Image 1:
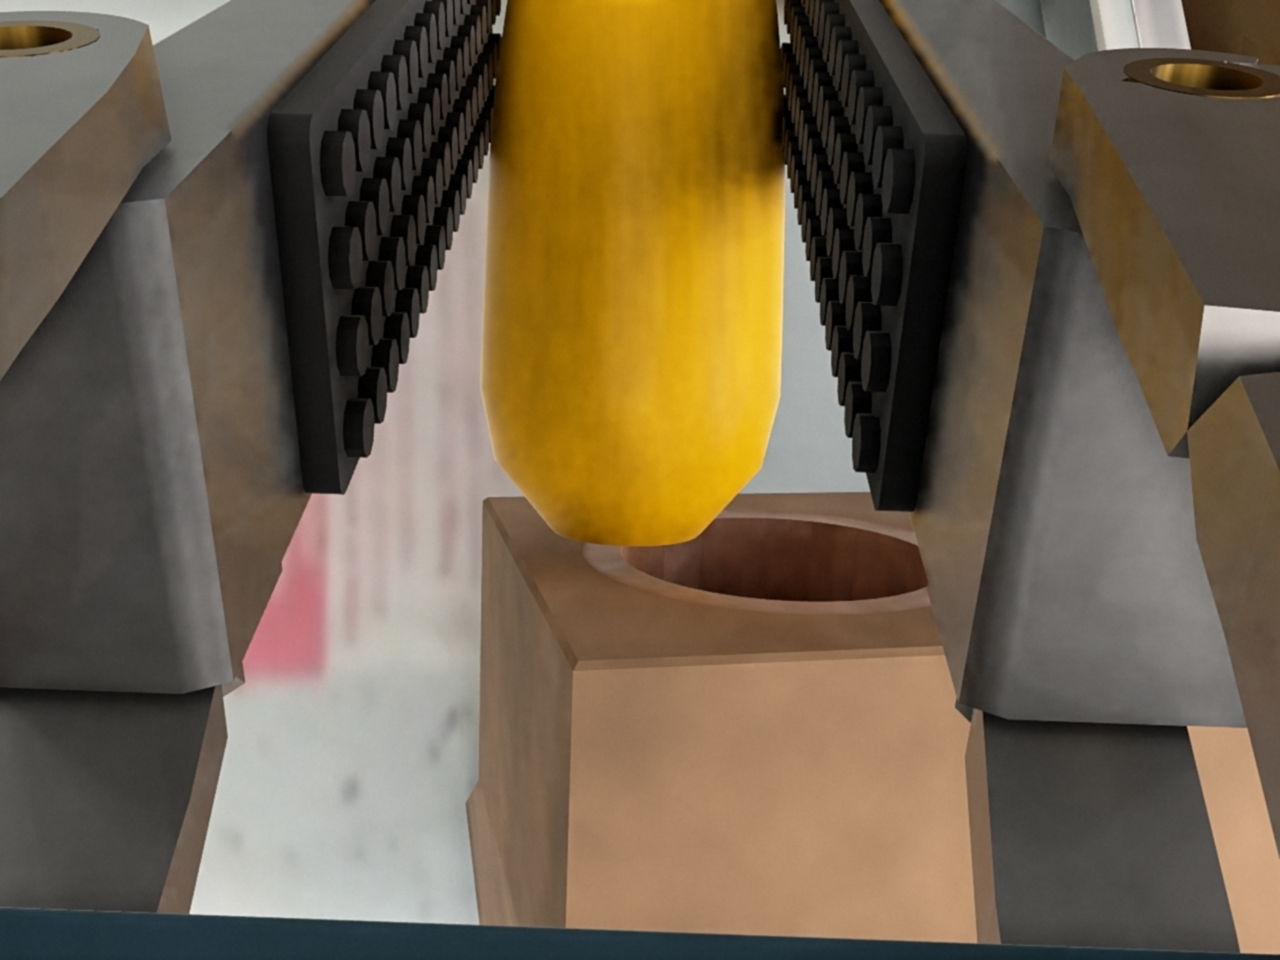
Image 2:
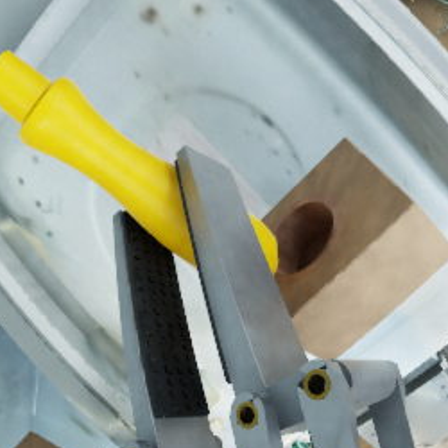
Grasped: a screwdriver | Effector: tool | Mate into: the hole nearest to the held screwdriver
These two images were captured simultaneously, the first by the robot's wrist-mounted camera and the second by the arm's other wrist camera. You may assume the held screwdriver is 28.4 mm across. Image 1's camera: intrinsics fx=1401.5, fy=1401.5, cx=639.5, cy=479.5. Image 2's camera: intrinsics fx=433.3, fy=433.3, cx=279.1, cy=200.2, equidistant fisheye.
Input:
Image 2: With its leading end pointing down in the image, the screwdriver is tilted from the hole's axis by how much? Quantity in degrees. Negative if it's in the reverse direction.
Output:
0.2
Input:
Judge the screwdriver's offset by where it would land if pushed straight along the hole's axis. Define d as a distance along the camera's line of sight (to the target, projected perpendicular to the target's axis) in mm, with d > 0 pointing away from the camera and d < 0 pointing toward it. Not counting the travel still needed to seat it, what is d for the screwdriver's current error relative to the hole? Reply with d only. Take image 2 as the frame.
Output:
1
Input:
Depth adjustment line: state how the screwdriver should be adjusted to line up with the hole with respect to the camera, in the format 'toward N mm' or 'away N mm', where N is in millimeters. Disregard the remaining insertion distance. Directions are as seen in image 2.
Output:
toward 1 mm
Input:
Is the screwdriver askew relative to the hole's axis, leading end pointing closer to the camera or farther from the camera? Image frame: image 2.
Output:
Closer
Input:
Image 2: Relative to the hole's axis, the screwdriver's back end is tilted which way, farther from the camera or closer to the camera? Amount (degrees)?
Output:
Farther, 2.0 degrees
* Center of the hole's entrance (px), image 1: (780, 555)
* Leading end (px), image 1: (626, 531)
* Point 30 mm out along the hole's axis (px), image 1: (797, 264)
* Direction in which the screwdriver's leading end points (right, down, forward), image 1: [-0.02, 0.98, 0.17]
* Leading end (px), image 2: (265, 269)
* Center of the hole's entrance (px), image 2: (299, 236)
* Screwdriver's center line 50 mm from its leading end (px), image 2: (163, 200)
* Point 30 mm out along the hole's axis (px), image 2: (246, 196)
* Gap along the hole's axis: 0.004 m
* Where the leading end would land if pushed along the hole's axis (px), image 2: (272, 273)
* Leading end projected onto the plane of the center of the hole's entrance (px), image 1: (625, 572)
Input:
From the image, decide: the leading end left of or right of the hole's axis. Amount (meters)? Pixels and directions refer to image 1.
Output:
Left, 0.015 m
